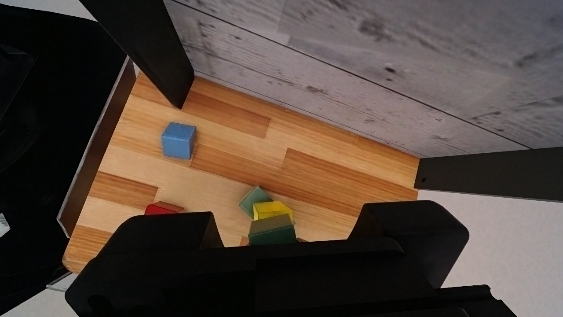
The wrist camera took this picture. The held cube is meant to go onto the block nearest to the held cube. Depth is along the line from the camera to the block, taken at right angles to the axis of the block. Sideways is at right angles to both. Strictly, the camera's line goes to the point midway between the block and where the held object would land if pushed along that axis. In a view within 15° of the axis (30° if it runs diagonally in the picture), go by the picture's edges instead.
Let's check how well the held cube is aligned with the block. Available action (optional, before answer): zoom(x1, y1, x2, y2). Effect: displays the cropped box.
zoom(220, 180, 320, 280)
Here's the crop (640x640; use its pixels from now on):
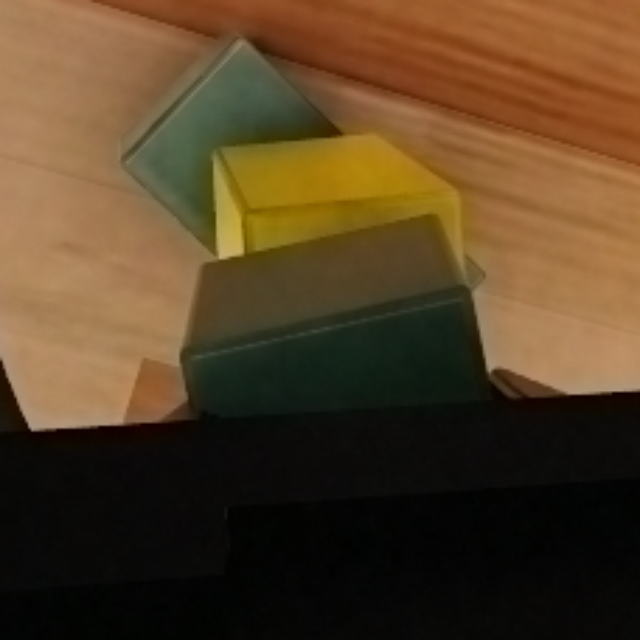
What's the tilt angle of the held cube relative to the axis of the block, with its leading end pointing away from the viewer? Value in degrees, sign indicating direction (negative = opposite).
-0.9
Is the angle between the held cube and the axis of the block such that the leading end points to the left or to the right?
right
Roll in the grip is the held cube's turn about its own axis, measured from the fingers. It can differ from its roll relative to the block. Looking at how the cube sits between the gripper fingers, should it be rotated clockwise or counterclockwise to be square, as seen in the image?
Clockwise
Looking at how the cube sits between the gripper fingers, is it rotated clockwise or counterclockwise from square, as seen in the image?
Counterclockwise
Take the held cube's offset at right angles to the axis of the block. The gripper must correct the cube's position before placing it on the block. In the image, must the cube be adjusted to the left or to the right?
To the right
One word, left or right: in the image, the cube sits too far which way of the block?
left
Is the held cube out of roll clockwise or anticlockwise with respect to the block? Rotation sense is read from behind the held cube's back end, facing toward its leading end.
anticlockwise
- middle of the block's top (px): (360, 314)
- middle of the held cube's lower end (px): (342, 355)
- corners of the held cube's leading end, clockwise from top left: (194, 262), (439, 208), (486, 446), (243, 503)
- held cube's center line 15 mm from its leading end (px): (348, 406)
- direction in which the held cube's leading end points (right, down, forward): [-0.08, -0.01, 1.00]
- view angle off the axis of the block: 16.8°
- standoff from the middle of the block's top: 11.8 mm
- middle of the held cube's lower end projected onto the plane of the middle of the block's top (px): (328, 329)
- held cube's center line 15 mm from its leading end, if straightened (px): (362, 394)
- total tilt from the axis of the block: 7.6°
